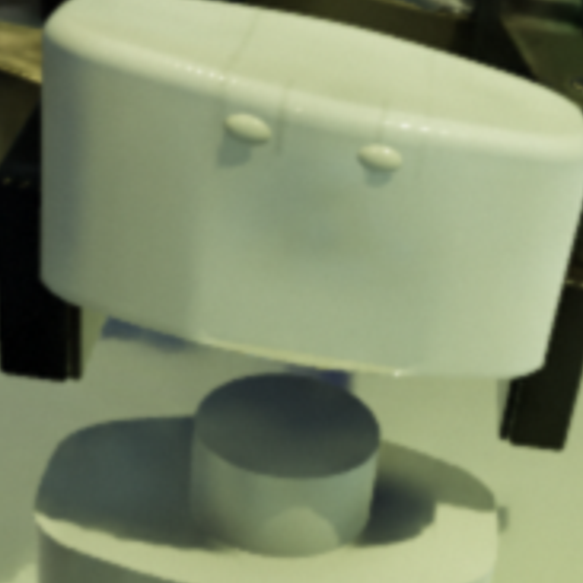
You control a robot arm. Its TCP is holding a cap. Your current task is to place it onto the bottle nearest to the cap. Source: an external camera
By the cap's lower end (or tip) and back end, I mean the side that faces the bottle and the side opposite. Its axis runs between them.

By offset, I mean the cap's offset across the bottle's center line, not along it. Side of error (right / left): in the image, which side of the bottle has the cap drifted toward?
Right
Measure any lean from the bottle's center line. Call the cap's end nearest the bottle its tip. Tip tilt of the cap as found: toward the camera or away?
As found, the tip is tilted 8.5° toward the camera.
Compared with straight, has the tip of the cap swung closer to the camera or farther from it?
closer
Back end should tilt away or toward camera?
toward
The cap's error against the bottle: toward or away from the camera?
Away
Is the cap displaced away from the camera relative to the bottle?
Yes
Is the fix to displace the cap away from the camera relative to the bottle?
No
